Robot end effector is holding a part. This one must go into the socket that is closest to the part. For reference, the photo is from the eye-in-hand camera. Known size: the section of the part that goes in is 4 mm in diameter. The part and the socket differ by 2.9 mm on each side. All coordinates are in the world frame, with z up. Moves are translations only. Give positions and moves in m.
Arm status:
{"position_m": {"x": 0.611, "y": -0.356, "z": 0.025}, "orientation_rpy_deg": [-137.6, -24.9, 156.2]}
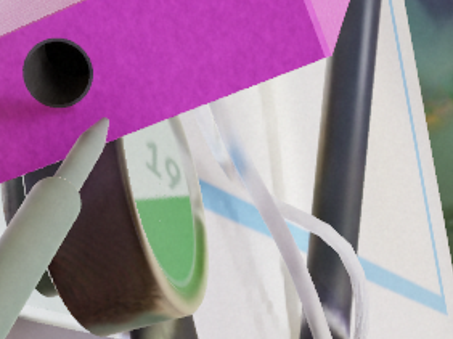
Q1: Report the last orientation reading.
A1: [-137.6, -24.9, 156.2]

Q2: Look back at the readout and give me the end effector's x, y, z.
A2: {"x": 0.611, "y": -0.356, "z": 0.025}
